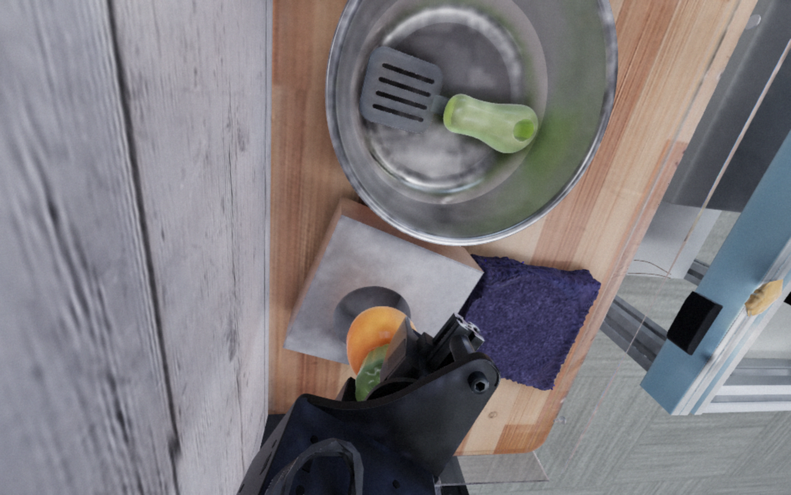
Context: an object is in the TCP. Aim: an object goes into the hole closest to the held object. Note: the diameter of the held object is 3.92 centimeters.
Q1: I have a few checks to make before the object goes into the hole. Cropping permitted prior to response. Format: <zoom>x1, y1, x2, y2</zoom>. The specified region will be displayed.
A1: <zoom>280, 240, 430, 390</zoom>
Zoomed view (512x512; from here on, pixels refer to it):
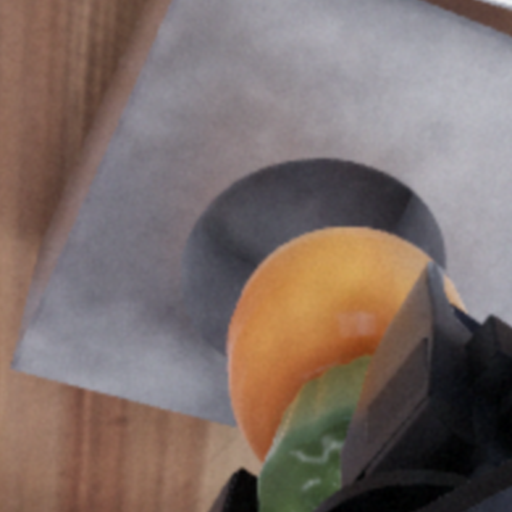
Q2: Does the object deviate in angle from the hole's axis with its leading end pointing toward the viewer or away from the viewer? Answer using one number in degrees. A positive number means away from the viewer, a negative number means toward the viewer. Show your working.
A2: Leading end at (344, 322)
20 mm back along its center line: (358, 395)
If it were straight, that would be at (358, 409)
The difference has a component of 13.6 px toward the viewer
At about 5.13 px/mm, that's 13.6 / 5.13 = 2.7 mm
Its rear end leans asin(2.7 / 20) = 8° that way, so its leading end points away from the viewer
Final answer: 8
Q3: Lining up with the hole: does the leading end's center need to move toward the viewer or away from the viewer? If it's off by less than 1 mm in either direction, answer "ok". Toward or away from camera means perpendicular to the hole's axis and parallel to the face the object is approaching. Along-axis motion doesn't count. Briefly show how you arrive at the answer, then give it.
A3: Leading end at (344, 322), hole at (315, 274)
Gap along the axis ≈ 1.9 mm
Pushed straight in, it lands at (343, 315)
Its miss has a component of 45.1 px away from the viewer
Scale that way ≈ 4.88 px/mm
Offset = 45.1 / 4.88 = 9.2 mm
Final answer: toward
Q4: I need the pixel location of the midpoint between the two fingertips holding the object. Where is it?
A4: (362, 417)
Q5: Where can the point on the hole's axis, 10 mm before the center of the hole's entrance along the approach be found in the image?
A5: (321, 313)
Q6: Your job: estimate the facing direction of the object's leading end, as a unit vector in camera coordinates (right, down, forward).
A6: [-0.14, -0.29, 0.95]
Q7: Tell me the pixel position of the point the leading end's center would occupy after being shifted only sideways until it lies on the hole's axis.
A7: (316, 281)
